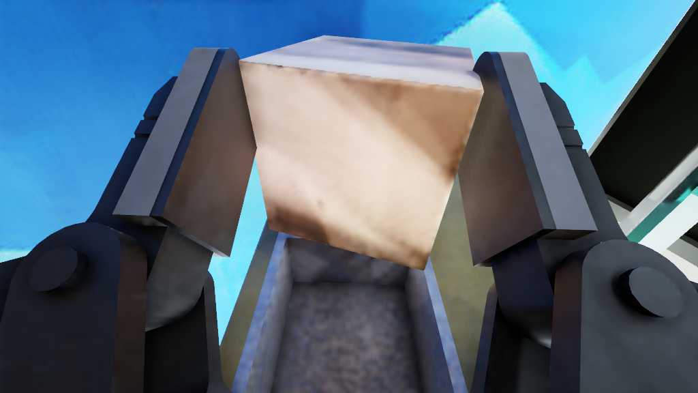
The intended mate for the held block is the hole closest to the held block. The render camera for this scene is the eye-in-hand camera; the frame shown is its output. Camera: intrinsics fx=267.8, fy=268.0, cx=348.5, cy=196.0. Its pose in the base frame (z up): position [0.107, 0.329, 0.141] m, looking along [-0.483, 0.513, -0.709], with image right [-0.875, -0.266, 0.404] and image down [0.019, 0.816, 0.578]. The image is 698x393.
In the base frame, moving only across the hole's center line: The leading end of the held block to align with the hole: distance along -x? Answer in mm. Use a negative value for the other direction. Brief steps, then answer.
Move right ≈ -1.2 mm, along [-0.85, -0.22, 0.48]
Move farther from the camera ≈ -29.9 mm, along [-0.47, -0.12, -0.88]
x: -1.2 × -0.85 + -29.9 × -0.47 = 15.1 mm
Answer: -15.1
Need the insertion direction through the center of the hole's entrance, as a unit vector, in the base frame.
[-0.25, 0.97, 0.00]
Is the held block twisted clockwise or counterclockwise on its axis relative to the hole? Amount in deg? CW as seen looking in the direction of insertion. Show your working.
Across its leading end, its midline runs from [302, 187] to [430, 216]
Matched to the hole, that would run from [296, 199] to [429, 204]
So it's rolled about 17° clockwise
Answer: 17° clockwise
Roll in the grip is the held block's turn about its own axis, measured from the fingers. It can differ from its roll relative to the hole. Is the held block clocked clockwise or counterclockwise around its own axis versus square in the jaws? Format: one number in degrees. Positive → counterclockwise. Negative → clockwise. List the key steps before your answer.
Across its leading end, its midline runs from [302, 187] to [430, 216]
Square in the fingers, that would run from [296, 197] to [429, 205]
So it's rolled about 15° clockwise
Answer: -15
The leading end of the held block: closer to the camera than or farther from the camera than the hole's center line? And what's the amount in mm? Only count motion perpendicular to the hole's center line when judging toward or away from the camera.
29.9 mm farther
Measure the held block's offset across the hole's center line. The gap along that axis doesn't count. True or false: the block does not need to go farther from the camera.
True
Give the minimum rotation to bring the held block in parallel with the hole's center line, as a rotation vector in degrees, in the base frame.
[-1, 0, 1]
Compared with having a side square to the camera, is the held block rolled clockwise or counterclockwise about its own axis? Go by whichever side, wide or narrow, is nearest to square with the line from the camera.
Clockwise
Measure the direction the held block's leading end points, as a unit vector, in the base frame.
[-0.24, 0.97, 0.01]
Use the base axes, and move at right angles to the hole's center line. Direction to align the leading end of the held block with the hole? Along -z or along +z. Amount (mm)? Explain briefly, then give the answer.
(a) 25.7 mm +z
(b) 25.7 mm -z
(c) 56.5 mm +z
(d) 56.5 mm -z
Move right ≈ -1.2 mm, along [-0.85, -0.22, 0.48]
Move farther from the camera ≈ -29.9 mm, along [-0.47, -0.12, -0.88]
z: -1.2 × 0.48 + -29.9 × -0.88 = 25.7 mm
Answer: a
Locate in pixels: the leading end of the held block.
[362, 201]
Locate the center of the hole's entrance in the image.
[351, 300]
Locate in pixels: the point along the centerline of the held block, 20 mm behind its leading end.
[367, 152]
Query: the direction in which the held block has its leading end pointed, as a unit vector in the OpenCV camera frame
[-0.04, 0.79, 0.61]
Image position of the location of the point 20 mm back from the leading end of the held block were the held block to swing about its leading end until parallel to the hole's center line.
[367, 153]
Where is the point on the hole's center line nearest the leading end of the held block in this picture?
[353, 268]
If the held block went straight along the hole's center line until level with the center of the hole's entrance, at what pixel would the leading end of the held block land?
[360, 232]
